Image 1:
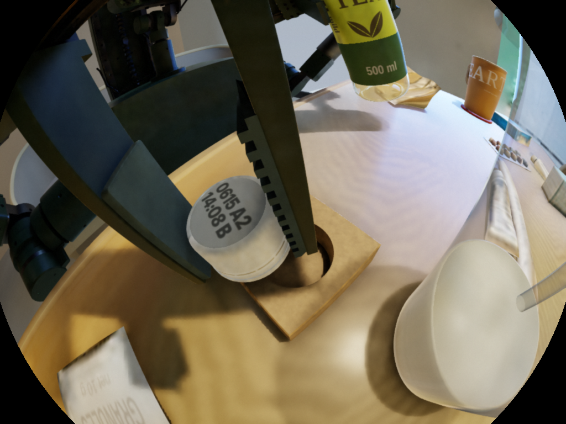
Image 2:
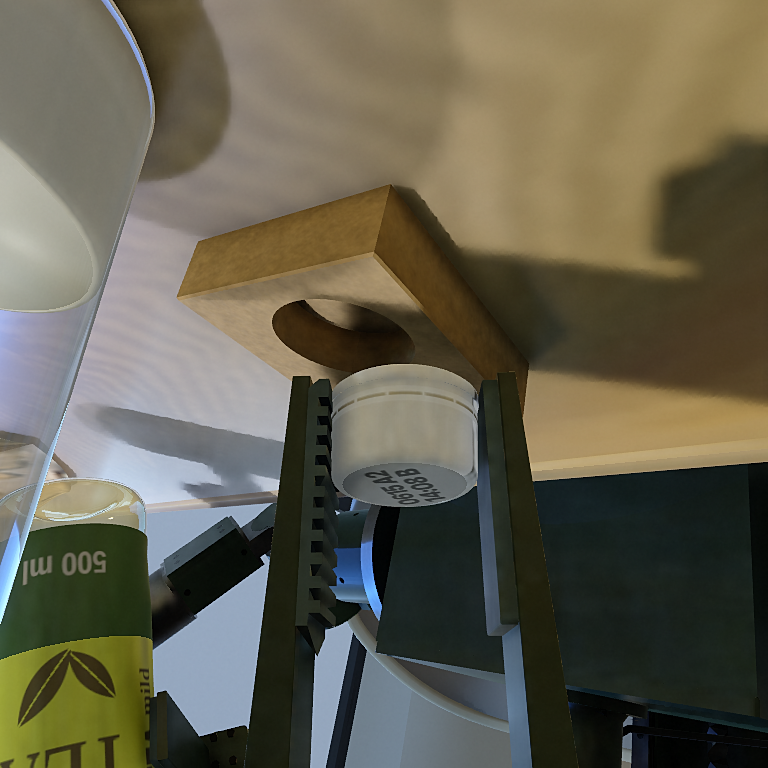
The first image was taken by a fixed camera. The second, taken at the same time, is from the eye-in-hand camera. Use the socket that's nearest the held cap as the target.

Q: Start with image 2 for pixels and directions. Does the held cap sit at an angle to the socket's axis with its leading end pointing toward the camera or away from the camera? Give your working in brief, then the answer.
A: Leading end at (403,399)
10 mm back along its center line: (403,442)
If it were straight, that would be at (395,442)
The difference has a component of 1.6 px toward the camera
At about 1.63 px/mm, that's 1.6 / 1.63 = 1.0 mm
Its back end leans asin(1.0 / 10) = 6° that way, so its leading end points away from the camera
Final answer: away
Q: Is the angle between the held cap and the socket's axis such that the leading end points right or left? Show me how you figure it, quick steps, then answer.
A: Leading end at (403,399)
10 mm back along its center line: (403,442)
If it were straight, that would be at (395,442)
The difference has a component of 8.4 px right
At about 4.8 px/mm, that's 8.4 / 4.8 = 1.8 mm
Its back end leans asin(1.8 / 10) = 10° that way, so its leading end points left
Final answer: left
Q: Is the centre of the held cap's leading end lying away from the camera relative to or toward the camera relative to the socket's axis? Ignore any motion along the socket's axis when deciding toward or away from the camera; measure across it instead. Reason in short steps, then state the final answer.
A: Image 2: leading end at (403,399), socket at (343,340)
Image 1: leading end at (249,240), socket at (293,250)
Let g be the gap along the axis, d the offset away from image 2's camera, and s the offset to the right in image 2
s ≈ 15.8 mm
In image 2 it looks 9.1 mm out along the axis: 0.89 g + 0.46 d - 0.03 s = 9.1
In image 1 it looks 4.0 mm out along the axis: 0.52 g + 0.86 d - 0.02 s = 4.0
Solving: g = 11.9 mm, d = -2.2 mm
Final answer: toward
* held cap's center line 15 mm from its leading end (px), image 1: (231,218)
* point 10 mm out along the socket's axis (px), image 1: (293,236)
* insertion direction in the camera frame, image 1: [0.07, 0.67, 0.74]
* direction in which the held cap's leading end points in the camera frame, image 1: [0.24, 0.57, 0.79]
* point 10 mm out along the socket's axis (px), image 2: (333,379)
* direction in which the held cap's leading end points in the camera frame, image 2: [0.01, -0.87, 0.49]
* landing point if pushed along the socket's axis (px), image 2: (413,351)
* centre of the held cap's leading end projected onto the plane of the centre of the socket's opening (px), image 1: (255,256)
